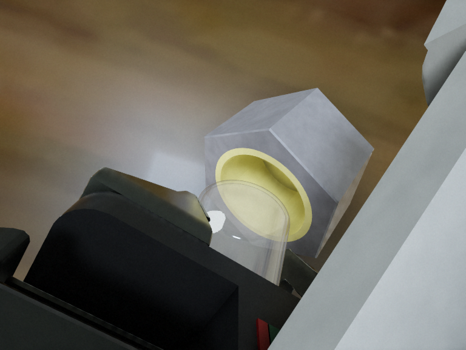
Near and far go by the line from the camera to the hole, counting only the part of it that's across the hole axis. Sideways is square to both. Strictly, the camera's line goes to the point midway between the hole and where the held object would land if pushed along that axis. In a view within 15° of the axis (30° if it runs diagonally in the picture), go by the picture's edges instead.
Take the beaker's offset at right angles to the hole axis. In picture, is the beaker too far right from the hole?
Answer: No
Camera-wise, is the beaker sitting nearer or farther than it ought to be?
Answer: farther
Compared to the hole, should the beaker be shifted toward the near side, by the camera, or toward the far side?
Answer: Toward the near side, 3.8 mm.
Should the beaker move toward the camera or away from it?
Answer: toward
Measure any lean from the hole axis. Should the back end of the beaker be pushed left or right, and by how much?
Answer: Left, 19.7°
